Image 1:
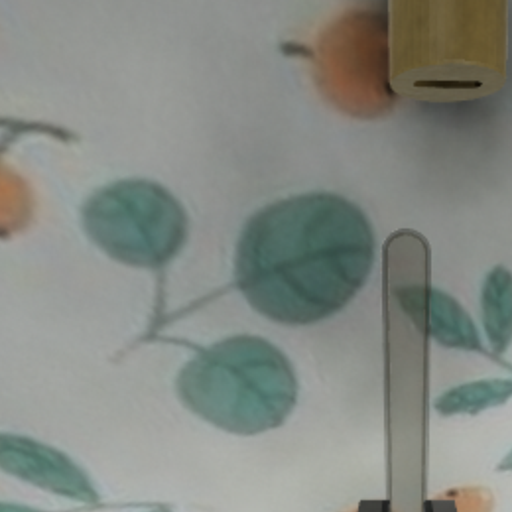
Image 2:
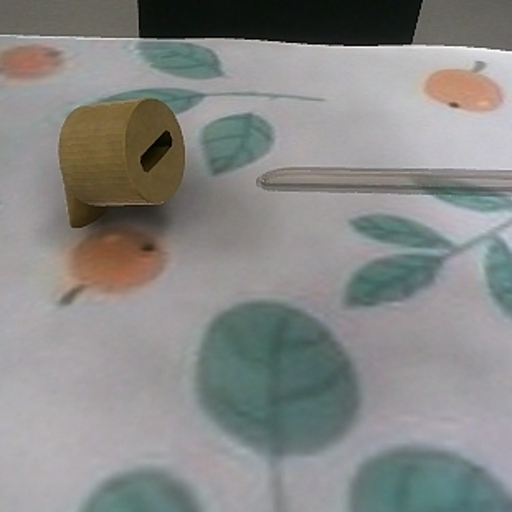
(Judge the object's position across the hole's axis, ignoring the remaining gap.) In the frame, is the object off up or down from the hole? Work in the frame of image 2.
down
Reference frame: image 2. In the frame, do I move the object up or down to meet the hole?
up
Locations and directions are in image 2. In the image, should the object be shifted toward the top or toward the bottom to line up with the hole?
Toward the top
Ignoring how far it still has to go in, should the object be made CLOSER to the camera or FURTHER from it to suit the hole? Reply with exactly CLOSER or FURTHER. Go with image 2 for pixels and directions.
FURTHER
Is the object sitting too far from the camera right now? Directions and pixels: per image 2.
No
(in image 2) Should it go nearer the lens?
No
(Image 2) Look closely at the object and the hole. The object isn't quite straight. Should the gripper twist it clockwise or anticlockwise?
anticlockwise
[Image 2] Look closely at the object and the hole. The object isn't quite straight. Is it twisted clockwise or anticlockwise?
clockwise
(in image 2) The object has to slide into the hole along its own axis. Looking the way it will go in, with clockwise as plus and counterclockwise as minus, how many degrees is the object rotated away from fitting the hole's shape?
+14°
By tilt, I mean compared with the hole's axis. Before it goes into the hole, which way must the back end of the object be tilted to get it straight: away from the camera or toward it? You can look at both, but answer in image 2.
The back end must be tilted 2° toward the camera.
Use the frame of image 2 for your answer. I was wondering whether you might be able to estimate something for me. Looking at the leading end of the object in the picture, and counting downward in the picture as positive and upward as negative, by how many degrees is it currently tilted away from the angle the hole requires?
-4°
